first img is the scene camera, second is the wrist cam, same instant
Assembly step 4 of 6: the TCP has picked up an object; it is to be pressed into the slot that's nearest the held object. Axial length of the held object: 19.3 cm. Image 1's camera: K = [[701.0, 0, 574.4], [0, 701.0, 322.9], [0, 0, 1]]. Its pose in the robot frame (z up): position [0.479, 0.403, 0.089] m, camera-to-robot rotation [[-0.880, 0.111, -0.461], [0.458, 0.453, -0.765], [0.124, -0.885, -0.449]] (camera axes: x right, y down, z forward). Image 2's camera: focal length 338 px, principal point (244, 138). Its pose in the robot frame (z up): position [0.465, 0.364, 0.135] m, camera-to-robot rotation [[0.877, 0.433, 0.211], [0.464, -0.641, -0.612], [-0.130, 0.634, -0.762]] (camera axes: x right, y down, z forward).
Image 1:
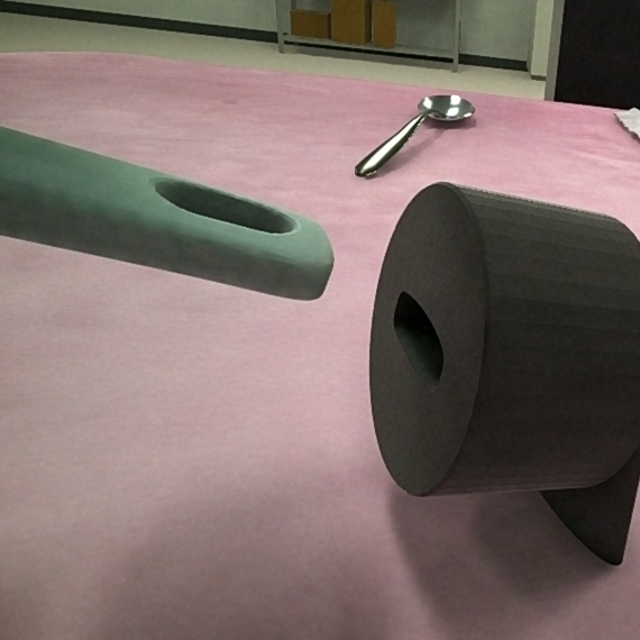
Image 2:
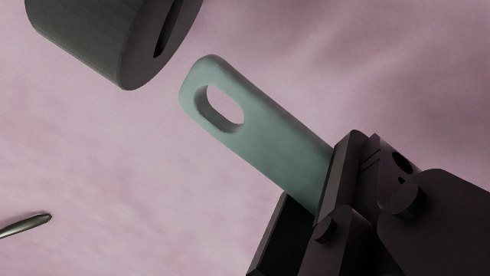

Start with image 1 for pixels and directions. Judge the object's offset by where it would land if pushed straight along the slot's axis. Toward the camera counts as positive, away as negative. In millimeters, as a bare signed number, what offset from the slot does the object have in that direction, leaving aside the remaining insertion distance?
-1
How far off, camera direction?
1 mm too far from the camera.
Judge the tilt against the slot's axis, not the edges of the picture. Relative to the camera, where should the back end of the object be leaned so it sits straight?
Away from the camera
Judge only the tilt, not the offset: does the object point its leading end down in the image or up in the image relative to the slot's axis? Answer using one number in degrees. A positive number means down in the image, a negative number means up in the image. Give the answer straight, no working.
8
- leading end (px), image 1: (324, 259)
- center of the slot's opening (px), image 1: (416, 337)
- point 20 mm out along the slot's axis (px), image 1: (279, 327)
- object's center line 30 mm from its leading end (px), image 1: (76, 194)
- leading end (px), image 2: (188, 77)
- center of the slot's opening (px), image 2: (168, 27)
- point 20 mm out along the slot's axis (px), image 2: (221, 63)
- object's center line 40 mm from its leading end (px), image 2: (292, 159)
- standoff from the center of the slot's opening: 15 mm
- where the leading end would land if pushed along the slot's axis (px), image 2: (148, 49)
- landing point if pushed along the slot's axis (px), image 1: (420, 271)
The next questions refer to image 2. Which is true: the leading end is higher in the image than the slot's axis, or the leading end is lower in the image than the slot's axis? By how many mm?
lower, 9 mm
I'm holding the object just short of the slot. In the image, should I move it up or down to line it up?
up
